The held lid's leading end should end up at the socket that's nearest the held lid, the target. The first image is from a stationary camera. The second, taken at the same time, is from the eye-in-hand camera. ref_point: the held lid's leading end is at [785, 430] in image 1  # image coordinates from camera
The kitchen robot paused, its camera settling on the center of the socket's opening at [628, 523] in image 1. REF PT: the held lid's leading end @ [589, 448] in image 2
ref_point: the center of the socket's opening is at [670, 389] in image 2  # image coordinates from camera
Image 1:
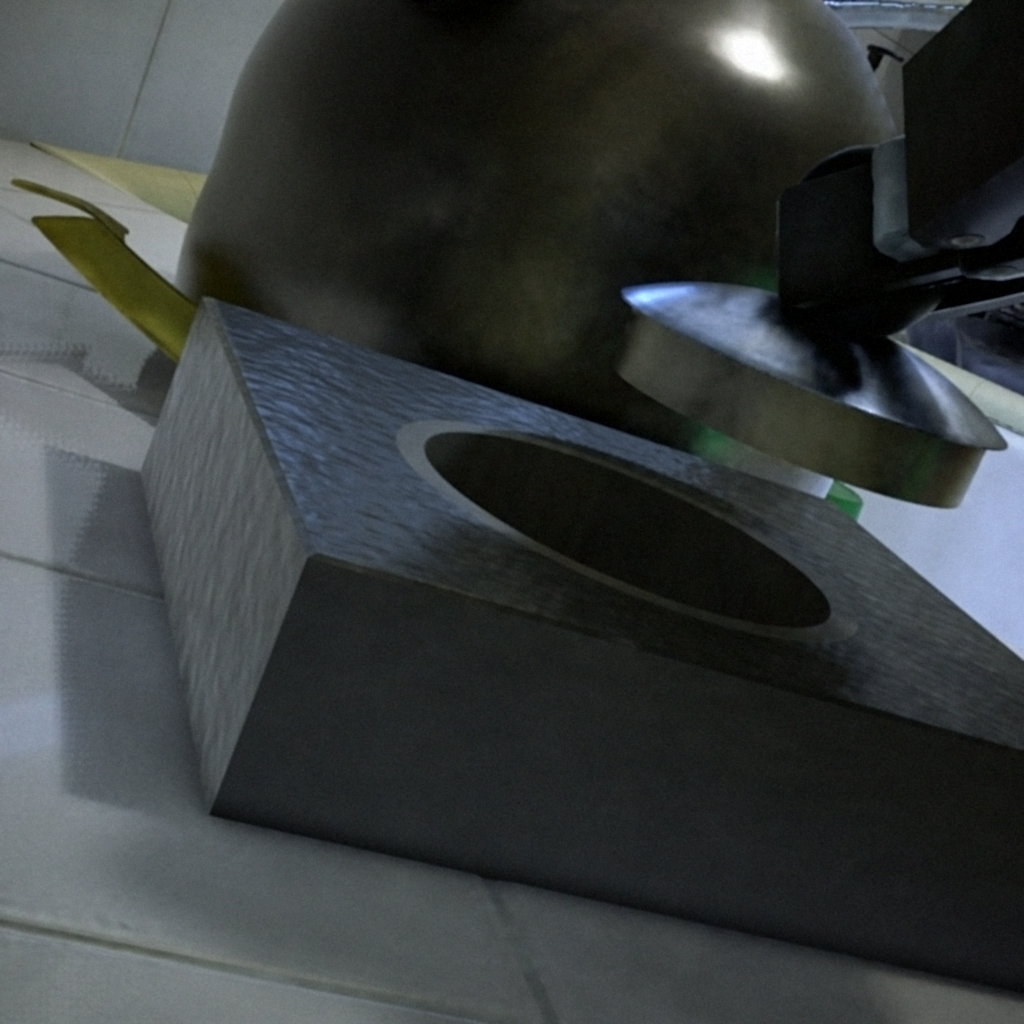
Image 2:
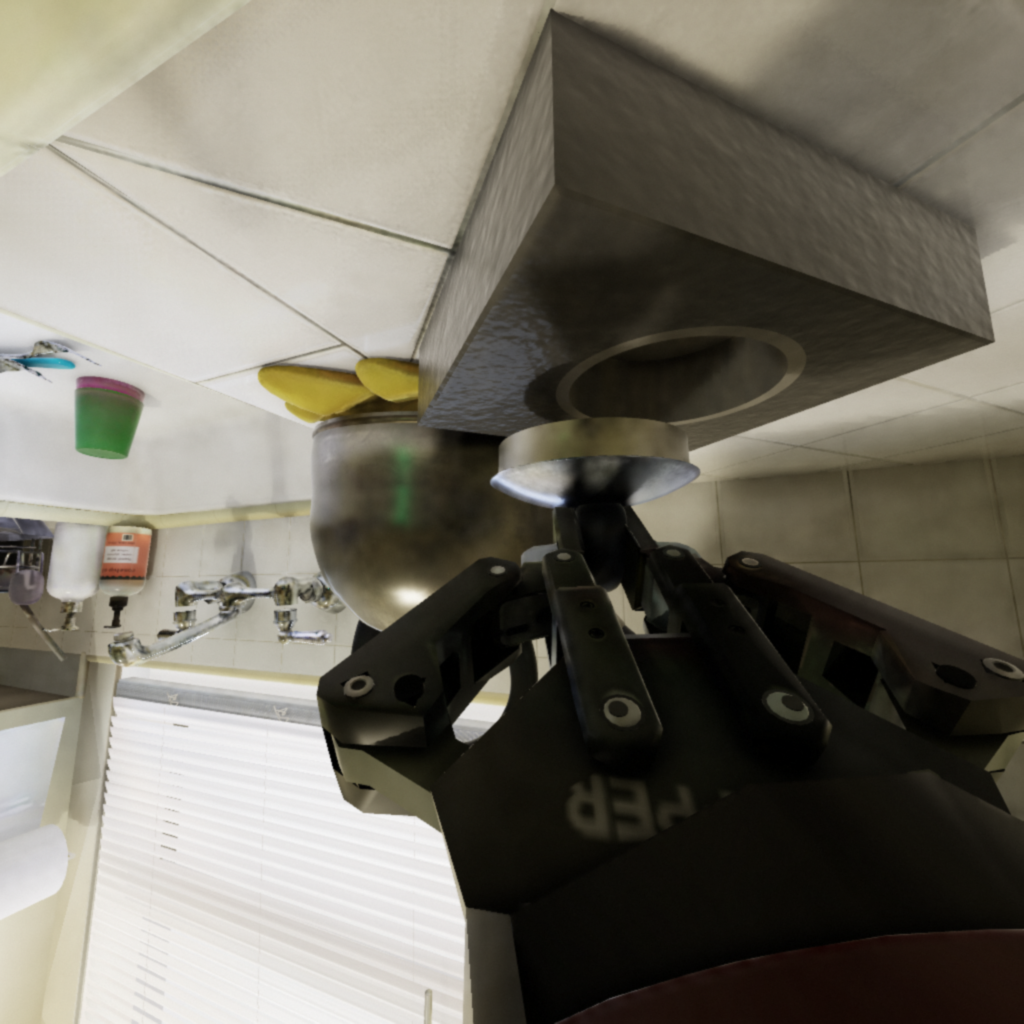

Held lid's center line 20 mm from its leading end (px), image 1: [828, 328]
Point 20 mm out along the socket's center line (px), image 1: [673, 418]
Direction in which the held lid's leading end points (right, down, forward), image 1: [-0.35, 0.91, 0.23]
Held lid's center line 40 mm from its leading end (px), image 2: [593, 555]
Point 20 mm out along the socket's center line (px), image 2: [673, 440]
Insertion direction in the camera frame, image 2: [0.00, -0.99, 0.15]
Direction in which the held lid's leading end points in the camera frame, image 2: [-0.01, -0.99, 0.13]
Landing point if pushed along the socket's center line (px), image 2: [588, 391]
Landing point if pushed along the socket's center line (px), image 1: [737, 538]
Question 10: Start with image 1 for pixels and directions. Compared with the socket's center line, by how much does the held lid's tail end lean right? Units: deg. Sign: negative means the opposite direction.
-1
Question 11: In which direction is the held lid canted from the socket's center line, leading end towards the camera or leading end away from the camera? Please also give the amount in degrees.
0°
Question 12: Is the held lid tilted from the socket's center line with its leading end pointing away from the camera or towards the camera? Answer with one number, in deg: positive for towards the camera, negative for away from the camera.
0
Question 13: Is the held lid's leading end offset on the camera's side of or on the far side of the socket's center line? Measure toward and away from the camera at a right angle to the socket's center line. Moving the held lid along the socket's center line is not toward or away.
Far side
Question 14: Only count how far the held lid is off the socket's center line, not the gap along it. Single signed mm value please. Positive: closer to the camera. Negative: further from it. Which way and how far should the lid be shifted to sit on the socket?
24.2
